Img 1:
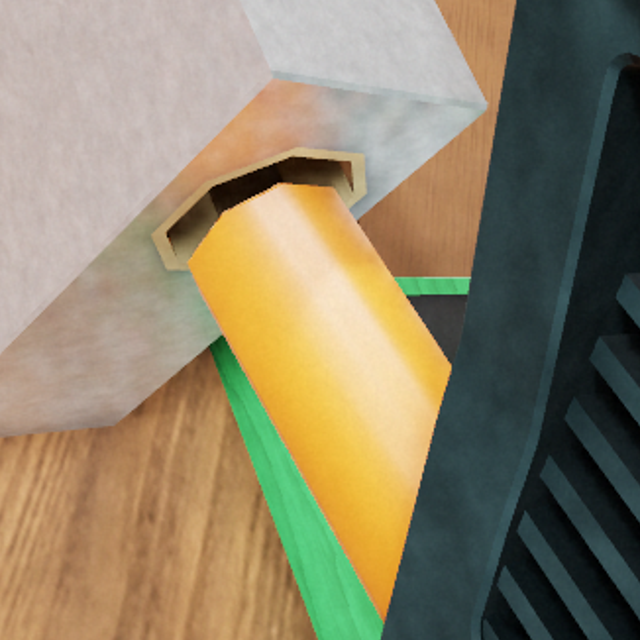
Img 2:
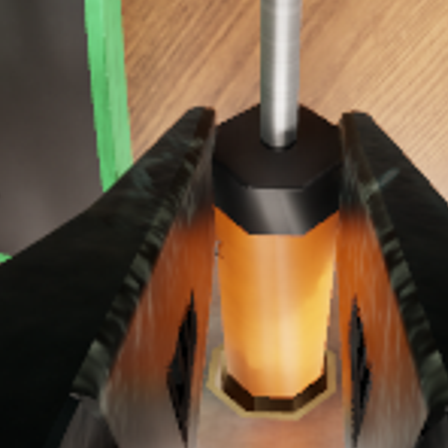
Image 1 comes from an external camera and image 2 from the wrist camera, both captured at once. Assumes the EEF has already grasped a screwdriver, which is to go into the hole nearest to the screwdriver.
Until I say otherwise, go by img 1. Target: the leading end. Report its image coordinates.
[262, 235]
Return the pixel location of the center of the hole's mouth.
[263, 213]
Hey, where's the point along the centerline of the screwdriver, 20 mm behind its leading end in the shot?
[348, 376]
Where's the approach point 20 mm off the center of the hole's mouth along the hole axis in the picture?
[328, 372]
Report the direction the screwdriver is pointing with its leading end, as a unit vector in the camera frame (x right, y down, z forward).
[-0.47, -0.73, 0.49]
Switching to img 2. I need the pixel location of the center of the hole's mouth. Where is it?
[272, 370]
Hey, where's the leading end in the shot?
[274, 360]
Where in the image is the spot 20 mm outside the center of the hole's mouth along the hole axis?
[272, 302]
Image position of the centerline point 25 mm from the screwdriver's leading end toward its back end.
[275, 289]
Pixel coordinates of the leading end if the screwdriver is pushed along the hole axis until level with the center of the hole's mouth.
[274, 367]
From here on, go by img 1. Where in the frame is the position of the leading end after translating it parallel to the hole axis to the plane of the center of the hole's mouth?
[255, 217]
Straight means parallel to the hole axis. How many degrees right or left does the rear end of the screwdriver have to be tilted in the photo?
8° left.
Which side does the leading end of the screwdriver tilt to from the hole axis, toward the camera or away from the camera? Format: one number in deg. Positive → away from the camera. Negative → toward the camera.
8
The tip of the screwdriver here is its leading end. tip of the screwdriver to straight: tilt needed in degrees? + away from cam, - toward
-8°
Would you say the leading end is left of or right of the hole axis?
left
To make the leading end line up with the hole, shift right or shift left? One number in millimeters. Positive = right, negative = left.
1.0
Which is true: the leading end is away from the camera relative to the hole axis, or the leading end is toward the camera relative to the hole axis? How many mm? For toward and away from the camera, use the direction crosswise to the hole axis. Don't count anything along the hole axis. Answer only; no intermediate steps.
0.3 mm away
